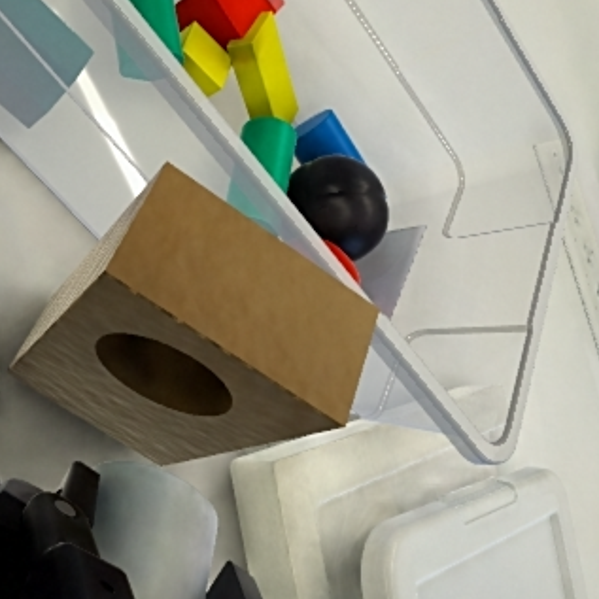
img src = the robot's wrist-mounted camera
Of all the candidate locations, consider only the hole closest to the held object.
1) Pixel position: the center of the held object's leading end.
x=151, y=501
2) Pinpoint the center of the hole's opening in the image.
x=161, y=376
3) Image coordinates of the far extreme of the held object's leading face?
x=138, y=528
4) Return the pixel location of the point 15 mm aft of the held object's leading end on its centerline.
x=132, y=553
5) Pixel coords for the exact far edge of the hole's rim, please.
x=152, y=401
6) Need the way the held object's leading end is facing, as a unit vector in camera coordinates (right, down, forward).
[0.33, -0.65, 0.69]
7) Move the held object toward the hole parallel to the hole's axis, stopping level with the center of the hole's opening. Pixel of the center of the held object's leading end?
x=195, y=398
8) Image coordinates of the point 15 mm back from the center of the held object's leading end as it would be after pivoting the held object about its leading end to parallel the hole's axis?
x=127, y=556
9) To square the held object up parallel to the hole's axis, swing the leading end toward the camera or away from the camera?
Toward
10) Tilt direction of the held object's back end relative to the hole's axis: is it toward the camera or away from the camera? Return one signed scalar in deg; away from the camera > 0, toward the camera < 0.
-14
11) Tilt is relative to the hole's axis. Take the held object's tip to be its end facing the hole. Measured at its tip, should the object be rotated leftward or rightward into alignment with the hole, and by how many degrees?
Rightward, 3°
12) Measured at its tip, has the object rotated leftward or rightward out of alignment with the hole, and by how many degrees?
Leftward, 3°
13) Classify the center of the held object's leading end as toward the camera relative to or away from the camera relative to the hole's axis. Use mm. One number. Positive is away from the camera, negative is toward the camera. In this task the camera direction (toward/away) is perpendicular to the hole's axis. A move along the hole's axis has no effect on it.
4.0
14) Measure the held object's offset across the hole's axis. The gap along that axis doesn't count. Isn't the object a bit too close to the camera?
No
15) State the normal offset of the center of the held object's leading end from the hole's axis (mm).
12.0 mm
